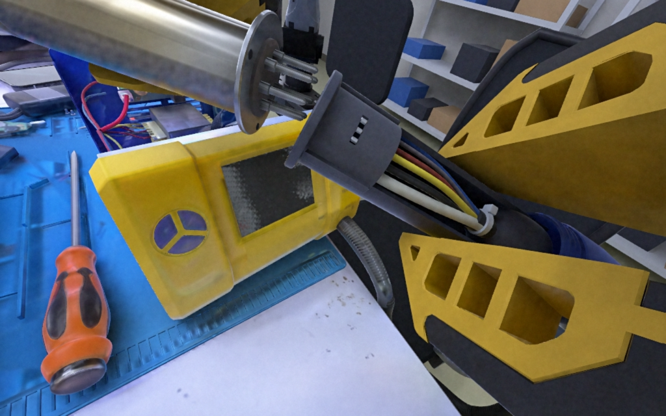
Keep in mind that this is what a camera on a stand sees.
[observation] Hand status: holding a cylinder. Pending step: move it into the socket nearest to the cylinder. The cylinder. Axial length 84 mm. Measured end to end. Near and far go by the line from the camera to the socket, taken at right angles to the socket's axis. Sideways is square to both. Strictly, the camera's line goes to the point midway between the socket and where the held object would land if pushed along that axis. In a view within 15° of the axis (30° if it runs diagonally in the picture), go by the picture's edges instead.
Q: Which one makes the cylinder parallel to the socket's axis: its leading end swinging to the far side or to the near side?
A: far side
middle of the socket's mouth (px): (308, 119)
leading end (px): (310, 96)
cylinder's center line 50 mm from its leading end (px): (117, 26)
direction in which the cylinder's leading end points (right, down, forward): [0.95, 0.32, 0.06]
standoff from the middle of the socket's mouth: 2.0 mm
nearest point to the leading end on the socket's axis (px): (301, 115)
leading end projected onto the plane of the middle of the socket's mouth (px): (317, 100)
